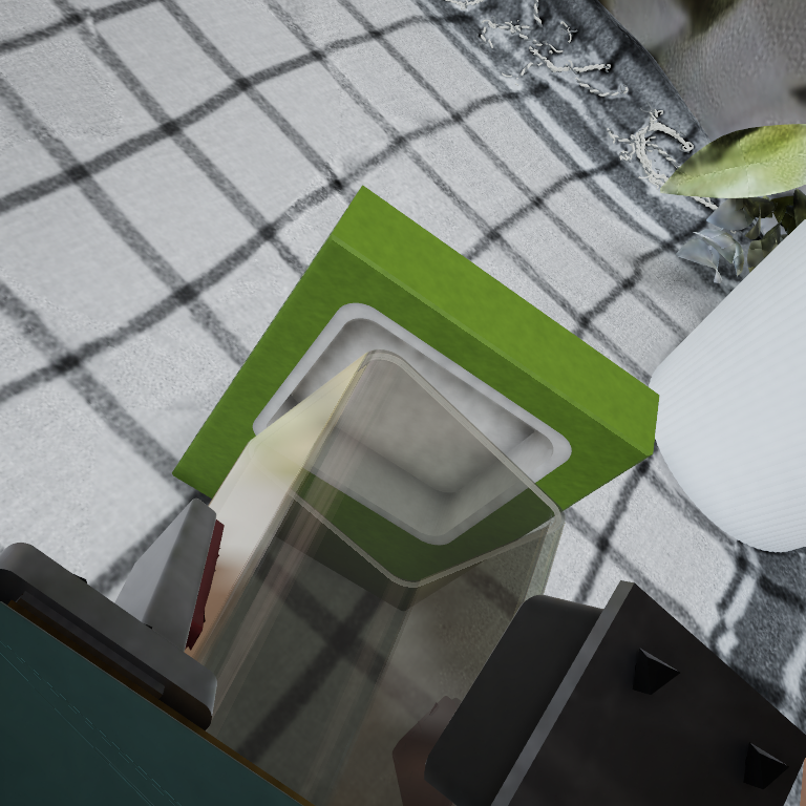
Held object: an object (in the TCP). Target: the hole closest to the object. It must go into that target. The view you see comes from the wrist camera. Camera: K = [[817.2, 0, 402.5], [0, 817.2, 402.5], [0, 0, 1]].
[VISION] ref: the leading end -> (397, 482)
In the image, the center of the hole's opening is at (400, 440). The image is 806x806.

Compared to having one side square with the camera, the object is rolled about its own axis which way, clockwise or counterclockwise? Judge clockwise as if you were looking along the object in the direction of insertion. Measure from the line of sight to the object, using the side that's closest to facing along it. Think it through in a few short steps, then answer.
Across its leading end, its midline runs from (303, 399) to (484, 559)
Square to the camera, that would run from (283, 428) to (513, 537)
So it's rolled about 25° clockwise
Final answer: Clockwise

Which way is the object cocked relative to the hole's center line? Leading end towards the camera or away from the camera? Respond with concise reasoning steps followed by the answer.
If it were straight, the object would be seen about 53° from end-on
It's seen about 51° from end-on
Its rear end leans 53 - 51 = 2° towards the camera, so its leading end points away from the camera
Final answer: Away

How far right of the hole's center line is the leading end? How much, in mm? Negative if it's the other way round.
+3.1

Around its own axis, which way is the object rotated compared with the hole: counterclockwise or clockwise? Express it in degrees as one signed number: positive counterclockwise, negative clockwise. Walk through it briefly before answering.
Across its leading end, its midline runs from (303, 399) to (484, 559)
Matched to the hole, that would run from (292, 409) to (497, 552)
So it's rolled about 10° clockwise
Final answer: -10

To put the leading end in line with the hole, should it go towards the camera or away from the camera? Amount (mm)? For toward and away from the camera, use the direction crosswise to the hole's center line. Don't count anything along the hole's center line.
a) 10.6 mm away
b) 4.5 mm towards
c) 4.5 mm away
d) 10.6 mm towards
a

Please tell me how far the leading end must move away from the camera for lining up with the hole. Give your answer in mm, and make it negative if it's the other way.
+10.6

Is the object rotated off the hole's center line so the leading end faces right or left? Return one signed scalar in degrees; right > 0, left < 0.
+3

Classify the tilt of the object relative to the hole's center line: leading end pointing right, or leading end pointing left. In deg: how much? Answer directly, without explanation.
3 deg right

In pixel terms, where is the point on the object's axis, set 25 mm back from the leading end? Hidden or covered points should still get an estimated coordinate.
(357, 567)

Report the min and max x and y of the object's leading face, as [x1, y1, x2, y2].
[238, 338, 577, 591]

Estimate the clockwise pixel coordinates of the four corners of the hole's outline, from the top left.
(356, 309), (564, 448), (434, 541), (259, 433)

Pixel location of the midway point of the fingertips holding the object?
(312, 642)

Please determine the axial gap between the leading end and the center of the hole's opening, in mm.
20.9

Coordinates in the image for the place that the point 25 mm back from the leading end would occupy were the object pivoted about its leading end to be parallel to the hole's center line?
(362, 572)

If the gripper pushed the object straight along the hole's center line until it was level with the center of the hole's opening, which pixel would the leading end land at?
(422, 419)
